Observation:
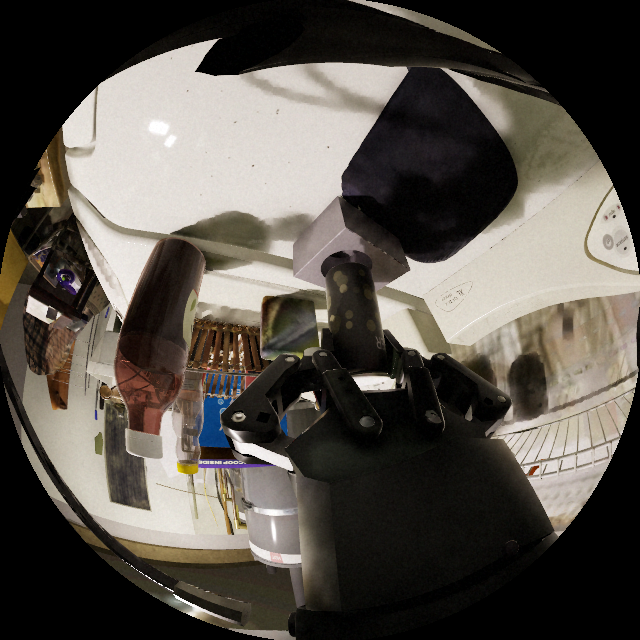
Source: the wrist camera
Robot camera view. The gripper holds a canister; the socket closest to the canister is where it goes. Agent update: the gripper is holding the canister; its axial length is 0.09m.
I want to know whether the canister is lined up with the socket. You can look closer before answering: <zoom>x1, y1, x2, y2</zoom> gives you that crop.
<zoom>220, 220, 420, 420</zoom>
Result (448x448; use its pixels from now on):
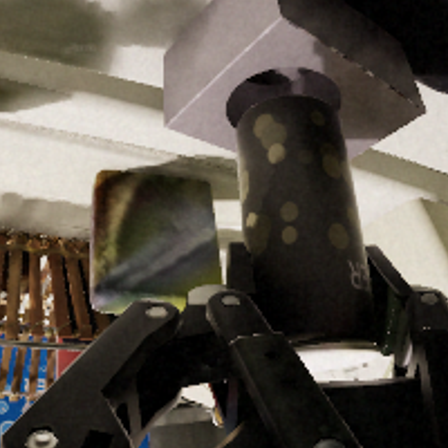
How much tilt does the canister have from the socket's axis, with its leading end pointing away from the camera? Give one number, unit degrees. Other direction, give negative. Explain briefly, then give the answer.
If it were straight, the canister would be seen about 54° from end-on
It's seen about 55° from end-on
Its tail end leans 55 - 54 = 1° farther from the camera, so its leading end points closer to the camera
=> -1
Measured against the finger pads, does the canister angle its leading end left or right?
left
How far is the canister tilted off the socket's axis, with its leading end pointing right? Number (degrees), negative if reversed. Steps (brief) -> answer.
Leading end at (287, 125)
50 mm back along its center line: (306, 246)
If it were straight, that would be at (308, 245)
The difference has a component of 2.2 px left
At about 2.96 px/mm, that's 2.2 / 2.96 = 0.7 mm
Its tail end leans asin(0.7 / 50) = 1° that way, so its leading end points right
=> 1
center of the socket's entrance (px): (284, 107)
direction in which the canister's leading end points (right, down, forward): [-0.07, -0.91, 0.41]
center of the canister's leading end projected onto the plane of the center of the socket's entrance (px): (285, 110)
